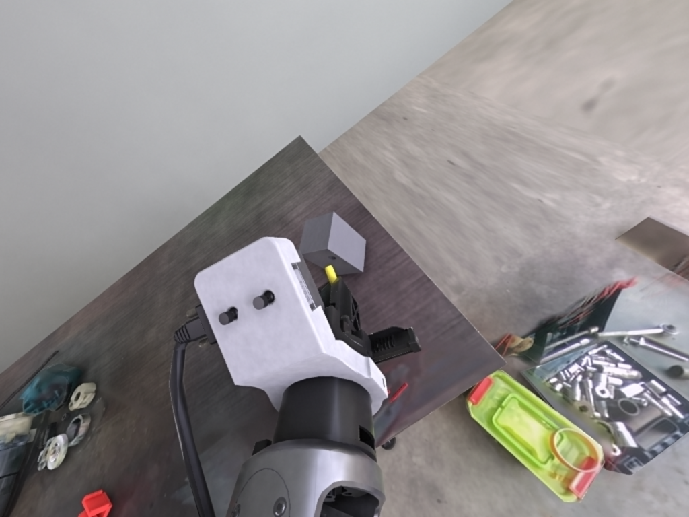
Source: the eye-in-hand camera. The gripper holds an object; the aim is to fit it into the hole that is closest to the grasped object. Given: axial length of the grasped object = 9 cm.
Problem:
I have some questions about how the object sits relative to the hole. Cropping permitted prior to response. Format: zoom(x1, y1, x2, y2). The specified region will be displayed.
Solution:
zoom(270, 200, 370, 300)
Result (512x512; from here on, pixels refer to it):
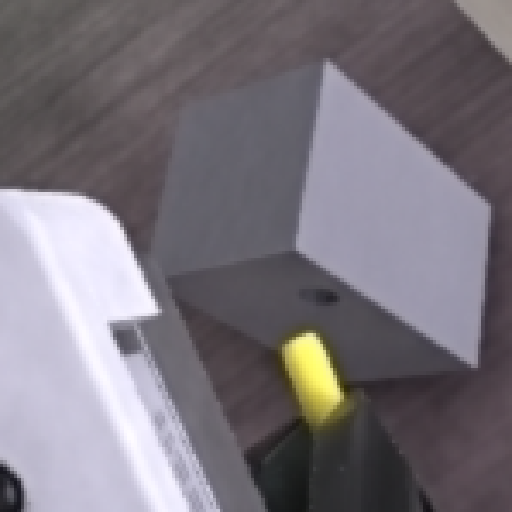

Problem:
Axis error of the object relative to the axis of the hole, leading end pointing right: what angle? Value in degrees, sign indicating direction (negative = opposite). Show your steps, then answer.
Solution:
Leading end at [298, 340]
10 mm back along its center line: [316, 386]
If it were straight, that would be at [291, 387]
The difference has a component of 25.0 px right
At about 5.06 px/mm, that's 25.0 / 5.06 = 4.9 mm
Its back end leans asin(4.9 / 10) = 29° that way, so its leading end points left
Answer: -29

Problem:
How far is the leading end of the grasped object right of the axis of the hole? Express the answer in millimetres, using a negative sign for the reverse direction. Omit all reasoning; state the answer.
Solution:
-2.6

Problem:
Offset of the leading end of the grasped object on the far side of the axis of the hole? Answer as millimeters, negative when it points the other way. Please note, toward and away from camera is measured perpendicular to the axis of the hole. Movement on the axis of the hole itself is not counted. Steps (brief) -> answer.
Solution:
Leading end at [298, 340], hole at [318, 296]
Gap along the axis ≈ 14.9 mm
Pushed straight in, it lands at [309, 273]
Its miss has a component of 21.1 px closer to the camera
Scale that way ≈ 1.85 px/mm
Offset = 21.1 / 1.85 = 11.4 mm
Answer: -11.4

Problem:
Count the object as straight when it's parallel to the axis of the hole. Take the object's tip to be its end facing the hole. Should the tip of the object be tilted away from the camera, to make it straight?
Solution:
Yes

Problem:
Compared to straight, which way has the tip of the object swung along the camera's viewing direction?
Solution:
Toward the camera
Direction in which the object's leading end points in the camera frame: [-0.37, -0.91, 0.18]
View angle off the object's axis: 80°
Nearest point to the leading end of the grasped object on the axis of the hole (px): [308, 361]
